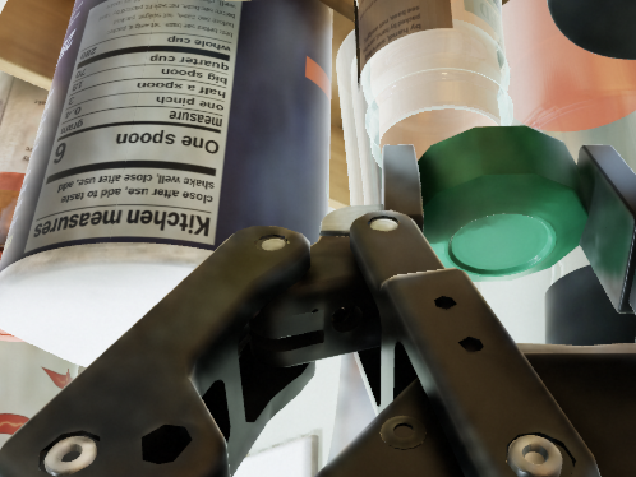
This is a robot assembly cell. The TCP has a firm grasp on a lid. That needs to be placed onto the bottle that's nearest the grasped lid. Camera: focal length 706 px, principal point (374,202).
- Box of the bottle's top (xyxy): [371, 104, 512, 185]
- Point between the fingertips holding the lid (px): (491,182)
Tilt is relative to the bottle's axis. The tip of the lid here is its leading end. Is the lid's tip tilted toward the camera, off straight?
No.
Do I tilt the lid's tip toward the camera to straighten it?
Yes.
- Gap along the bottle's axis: 12.5 mm
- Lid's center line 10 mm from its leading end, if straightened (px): (494,223)
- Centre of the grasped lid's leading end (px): (490,186)
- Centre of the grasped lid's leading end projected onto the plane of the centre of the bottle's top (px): (484,143)
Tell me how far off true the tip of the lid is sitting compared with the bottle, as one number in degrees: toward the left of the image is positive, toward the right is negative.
1.5°
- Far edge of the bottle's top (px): (446,185)
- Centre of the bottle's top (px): (441,148)
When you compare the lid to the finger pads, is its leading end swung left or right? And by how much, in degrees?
0.6 degrees left
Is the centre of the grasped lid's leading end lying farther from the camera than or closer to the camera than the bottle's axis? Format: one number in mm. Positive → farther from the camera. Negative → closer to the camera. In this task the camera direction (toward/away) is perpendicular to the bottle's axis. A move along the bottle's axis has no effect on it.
-0.1
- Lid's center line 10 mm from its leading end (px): (495,219)
